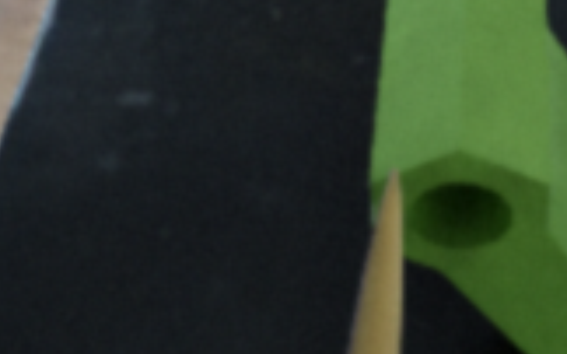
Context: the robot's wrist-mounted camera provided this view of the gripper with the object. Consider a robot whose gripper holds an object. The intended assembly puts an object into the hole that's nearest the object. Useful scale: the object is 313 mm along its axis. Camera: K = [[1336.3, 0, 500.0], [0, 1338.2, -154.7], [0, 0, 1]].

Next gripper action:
Swing the object's rear end 6° away from the camera, pivoting on its leading end. Shift the object 6 mm right and 8 mm away from the camera. Then push it straight in.
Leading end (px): (394, 170)
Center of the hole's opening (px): (460, 216)
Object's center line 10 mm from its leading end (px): (385, 260)
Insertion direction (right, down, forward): [0.00, -0.60, 0.80]
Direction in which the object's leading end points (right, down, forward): [0.00, -0.51, 0.86]
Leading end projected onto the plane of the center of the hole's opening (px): (395, 157)
